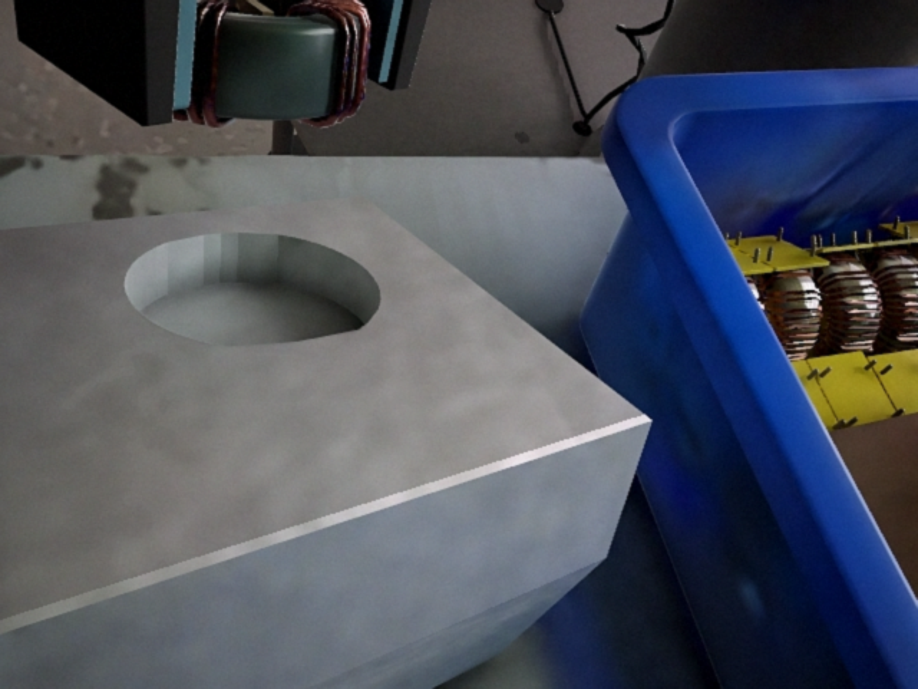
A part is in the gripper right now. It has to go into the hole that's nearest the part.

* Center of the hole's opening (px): (257, 284)
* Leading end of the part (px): (241, 101)
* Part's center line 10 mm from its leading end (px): (243, 34)
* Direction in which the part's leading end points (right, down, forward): [-0.15, 0.86, 0.50]
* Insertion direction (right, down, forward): [-0.16, 0.85, 0.50]
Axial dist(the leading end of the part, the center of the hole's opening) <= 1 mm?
No
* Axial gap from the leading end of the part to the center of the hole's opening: 29.1 mm
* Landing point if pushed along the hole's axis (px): (235, 271)
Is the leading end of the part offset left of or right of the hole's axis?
Left
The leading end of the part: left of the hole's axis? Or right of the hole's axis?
Left
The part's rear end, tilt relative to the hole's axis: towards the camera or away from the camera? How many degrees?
0°
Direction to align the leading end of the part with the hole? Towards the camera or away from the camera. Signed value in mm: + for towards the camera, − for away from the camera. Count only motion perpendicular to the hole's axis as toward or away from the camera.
+4.1
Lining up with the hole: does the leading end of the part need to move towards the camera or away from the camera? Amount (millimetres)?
Towards, 4.1 mm
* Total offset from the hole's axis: 5.5 mm
